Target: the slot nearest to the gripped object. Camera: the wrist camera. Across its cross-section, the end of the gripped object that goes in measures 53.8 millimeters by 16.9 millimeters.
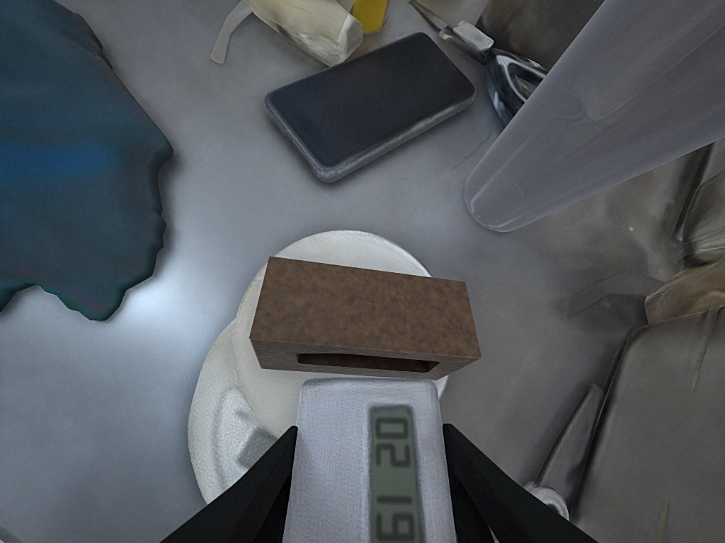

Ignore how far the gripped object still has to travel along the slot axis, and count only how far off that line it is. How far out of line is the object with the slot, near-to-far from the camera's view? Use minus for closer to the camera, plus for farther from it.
+10.9 mm
